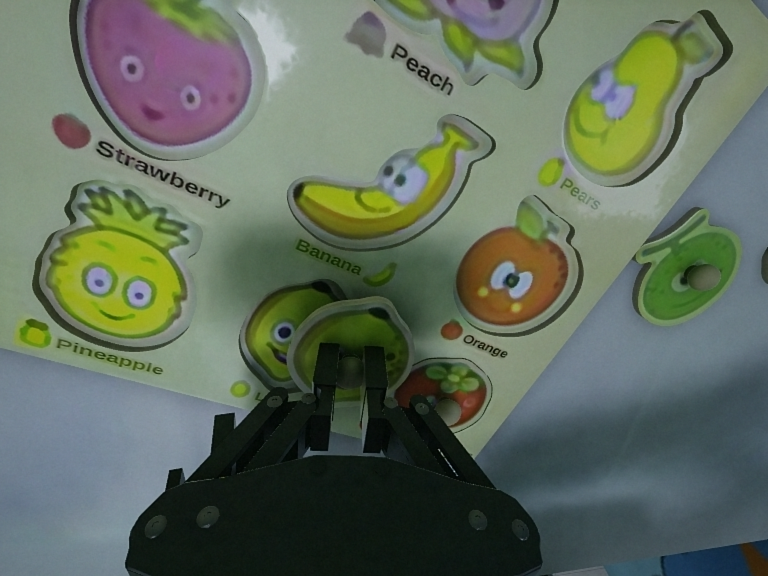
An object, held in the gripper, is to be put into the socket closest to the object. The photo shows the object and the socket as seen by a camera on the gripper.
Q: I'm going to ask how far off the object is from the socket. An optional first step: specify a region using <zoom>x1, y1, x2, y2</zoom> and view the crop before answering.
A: <zoom>190, 150, 520, 480</zoom>
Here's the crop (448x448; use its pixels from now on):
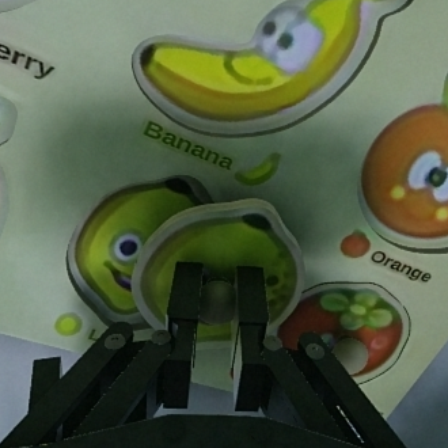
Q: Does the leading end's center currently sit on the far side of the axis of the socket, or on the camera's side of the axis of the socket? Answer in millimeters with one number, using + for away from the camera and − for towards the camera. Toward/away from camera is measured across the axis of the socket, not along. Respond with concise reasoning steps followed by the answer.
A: Leading end at [219, 276], socket at [154, 259]
Gap along the axis ≈ 11.2 mm
Pushed straight in, it lands at [216, 256]
Its miss has a component of 1.2 px away from the camera
Scale that way ≈ 2.73 px/mm
Offset = 1.2 / 2.73 = 0.4 mm
Answer: 0.4
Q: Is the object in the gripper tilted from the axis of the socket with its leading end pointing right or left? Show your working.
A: Leading end at [219, 276]
10 mm back along its center line: [218, 300]
If it were straight, that would be at [222, 298]
The difference has a component of 4.1 px left
At about 3.64 px/mm, that's 4.1 / 3.64 = 1.1 mm
Its back end leans asin(1.1 / 10) = 6° that way, so its leading end points right
Answer: Right
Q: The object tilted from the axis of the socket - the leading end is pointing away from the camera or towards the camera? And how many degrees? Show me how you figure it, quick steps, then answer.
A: Leading end at [219, 276]
10 mm back along its center line: [218, 300]
If it were straight, that would be at [222, 298]
The difference has a component of 2.8 px away from the camera
At about 2.94 px/mm, that's 2.8 / 2.94 = 1.0 mm
Its back end leans asin(1.0 / 10) = 6° that way, so its leading end points towards the camera
Answer: 6° towards
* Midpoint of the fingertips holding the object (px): [218, 287]
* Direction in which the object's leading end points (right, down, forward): [-0.05, -0.51, 0.86]
